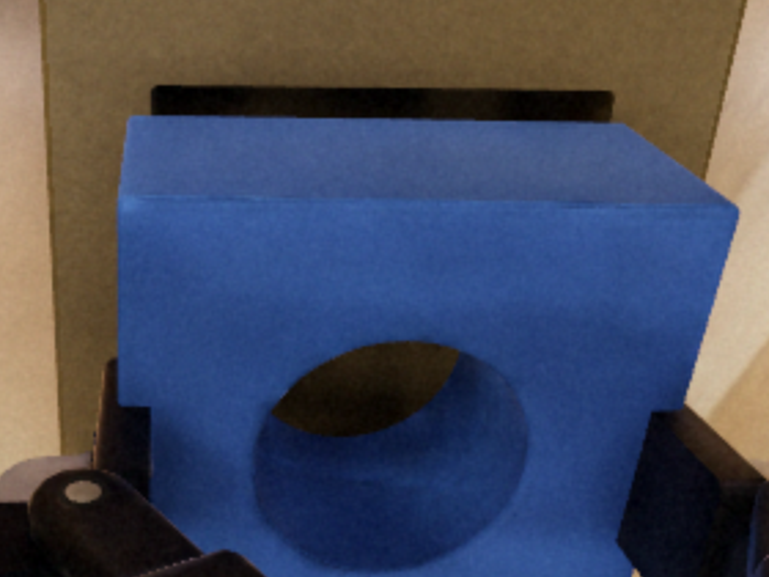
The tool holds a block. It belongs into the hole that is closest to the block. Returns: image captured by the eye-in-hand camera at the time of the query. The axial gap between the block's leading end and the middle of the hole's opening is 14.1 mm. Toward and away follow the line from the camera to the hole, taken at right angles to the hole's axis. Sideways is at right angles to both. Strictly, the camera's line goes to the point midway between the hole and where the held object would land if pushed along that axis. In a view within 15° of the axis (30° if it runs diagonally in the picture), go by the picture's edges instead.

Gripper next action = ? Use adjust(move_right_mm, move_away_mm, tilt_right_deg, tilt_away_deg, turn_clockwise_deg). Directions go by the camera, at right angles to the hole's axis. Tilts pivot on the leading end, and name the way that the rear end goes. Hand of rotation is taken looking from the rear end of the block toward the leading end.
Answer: adjust(3.7, 0.4, 0, -4, -1)

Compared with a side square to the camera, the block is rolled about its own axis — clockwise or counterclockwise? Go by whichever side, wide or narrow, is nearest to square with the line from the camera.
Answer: Clockwise

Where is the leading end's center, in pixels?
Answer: [352, 342]

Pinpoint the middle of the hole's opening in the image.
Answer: [362, 305]

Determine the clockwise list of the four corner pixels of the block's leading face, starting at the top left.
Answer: [126, 112], [626, 121], [531, 525], [128, 522]

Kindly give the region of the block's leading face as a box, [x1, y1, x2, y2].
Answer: [126, 112, 626, 525]

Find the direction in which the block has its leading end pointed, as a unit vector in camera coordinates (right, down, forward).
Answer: [-0.02, -0.50, 0.87]

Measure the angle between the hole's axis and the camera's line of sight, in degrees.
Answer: 23°

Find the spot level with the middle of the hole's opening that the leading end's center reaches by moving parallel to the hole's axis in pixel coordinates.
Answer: [341, 311]

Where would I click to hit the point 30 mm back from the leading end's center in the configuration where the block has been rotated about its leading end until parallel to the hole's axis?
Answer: [380, 426]

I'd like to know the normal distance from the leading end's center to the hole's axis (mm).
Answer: 4 mm
